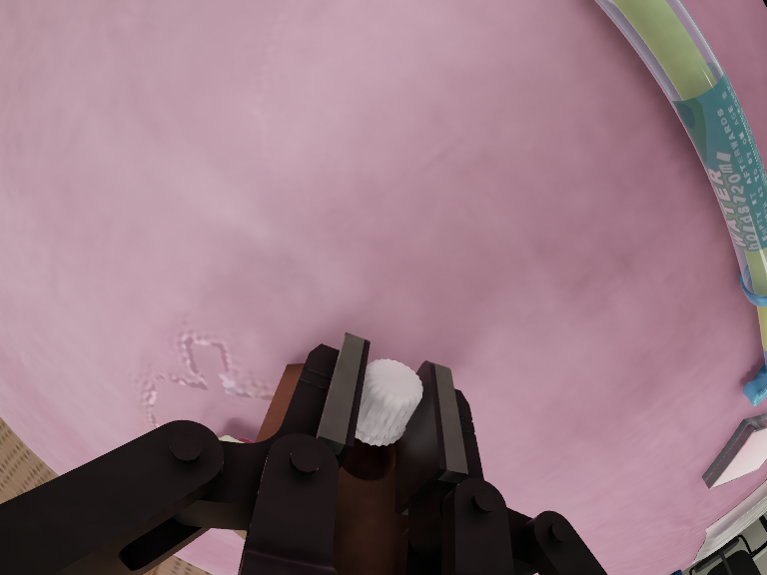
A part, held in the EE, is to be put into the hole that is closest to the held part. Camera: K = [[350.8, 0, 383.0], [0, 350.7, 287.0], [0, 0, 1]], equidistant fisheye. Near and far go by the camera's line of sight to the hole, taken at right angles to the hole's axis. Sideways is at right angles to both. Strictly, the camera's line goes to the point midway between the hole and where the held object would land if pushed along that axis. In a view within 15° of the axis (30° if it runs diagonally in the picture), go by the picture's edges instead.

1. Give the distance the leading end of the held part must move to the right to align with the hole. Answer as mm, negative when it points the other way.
3.5
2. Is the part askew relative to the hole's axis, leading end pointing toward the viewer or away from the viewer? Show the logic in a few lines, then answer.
Leading end at [373, 420]
10 mm back along its center line: [385, 397]
If it were straight, that would be at [385, 402]
The difference has a component of 4.6 px away from the viewer
At about 3.07 px/mm, that's 4.6 / 3.07 = 1.5 mm
Its back end leans asin(1.5 / 10) = 9° that way, so its leading end points toward the viewer
Answer: toward
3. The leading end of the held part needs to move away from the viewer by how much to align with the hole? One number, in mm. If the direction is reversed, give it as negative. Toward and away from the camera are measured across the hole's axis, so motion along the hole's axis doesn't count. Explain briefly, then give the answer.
Leading end at [373, 420], hole at [366, 451]
Gap along the axis ≈ 9.0 mm
Pushed straight in, it lands at [363, 434]
Its miss has a component of 11.5 px away from the viewer
Scale that way ≈ 2.92 px/mm
Offset = 11.5 / 2.92 = 3.9 mm
Answer: -3.9
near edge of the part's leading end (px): [358, 440]
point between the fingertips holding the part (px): [383, 390]
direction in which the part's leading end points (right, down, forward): [-0.34, 0.83, 0.44]
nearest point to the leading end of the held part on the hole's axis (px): [377, 437]
